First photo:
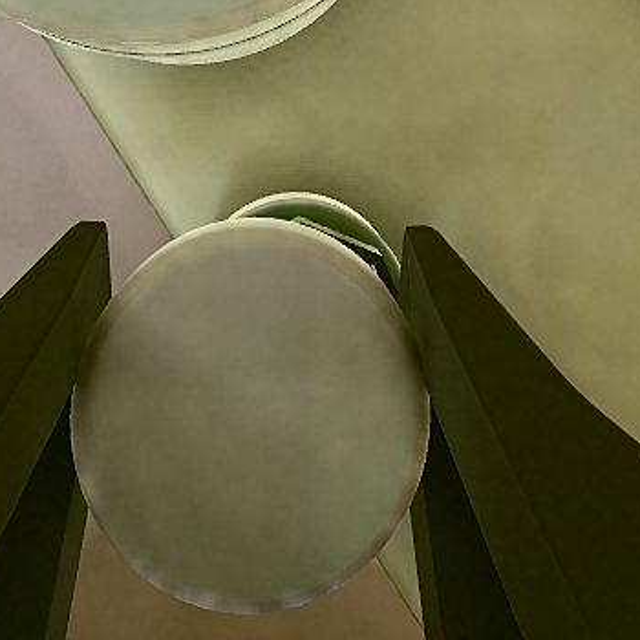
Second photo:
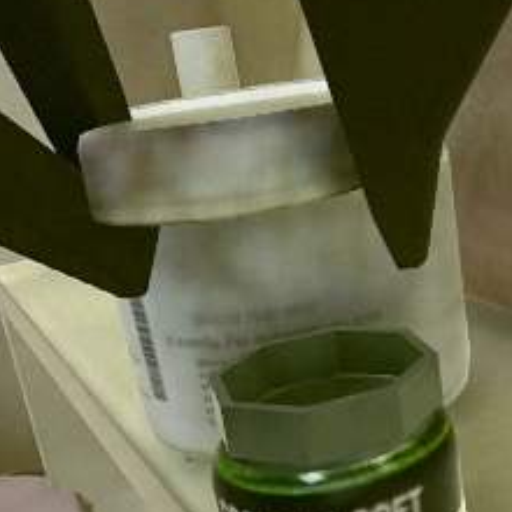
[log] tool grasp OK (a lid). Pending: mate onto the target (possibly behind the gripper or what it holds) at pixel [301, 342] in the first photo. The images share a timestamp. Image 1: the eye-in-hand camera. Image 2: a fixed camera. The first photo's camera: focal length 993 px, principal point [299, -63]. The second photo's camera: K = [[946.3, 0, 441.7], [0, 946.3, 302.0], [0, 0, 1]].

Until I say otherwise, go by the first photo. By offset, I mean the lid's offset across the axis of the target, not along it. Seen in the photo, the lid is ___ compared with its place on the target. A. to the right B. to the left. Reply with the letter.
B
